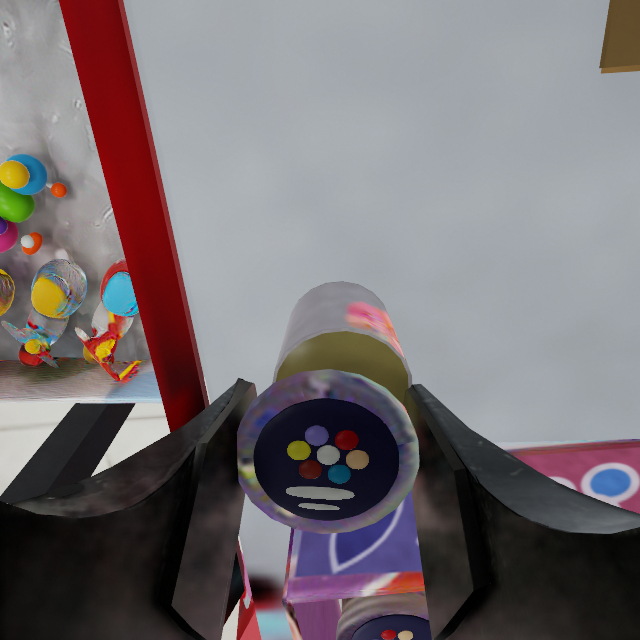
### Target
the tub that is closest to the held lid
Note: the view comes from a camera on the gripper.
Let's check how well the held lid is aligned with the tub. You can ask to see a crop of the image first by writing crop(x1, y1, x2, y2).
crop(200, 220, 510, 530)
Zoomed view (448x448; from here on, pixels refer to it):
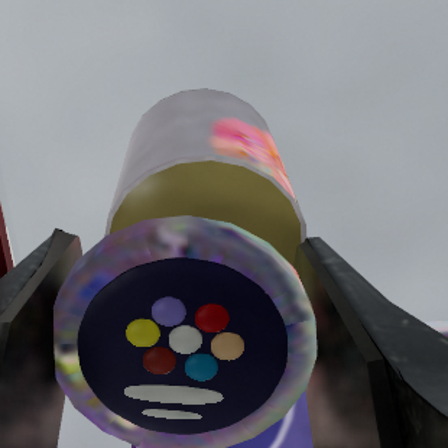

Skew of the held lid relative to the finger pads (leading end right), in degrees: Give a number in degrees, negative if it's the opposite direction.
0

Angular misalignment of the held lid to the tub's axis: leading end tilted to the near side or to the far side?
far side

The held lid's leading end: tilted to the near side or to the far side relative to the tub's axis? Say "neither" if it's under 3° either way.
far side

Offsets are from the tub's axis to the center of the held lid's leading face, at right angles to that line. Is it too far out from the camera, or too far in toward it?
Too far out from the camera, 2 mm.
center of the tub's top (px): (205, 248)
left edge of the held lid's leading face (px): (52, 333)
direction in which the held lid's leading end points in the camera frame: [0.02, -0.36, 0.93]
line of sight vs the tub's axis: 34°
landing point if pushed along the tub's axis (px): (183, 255)
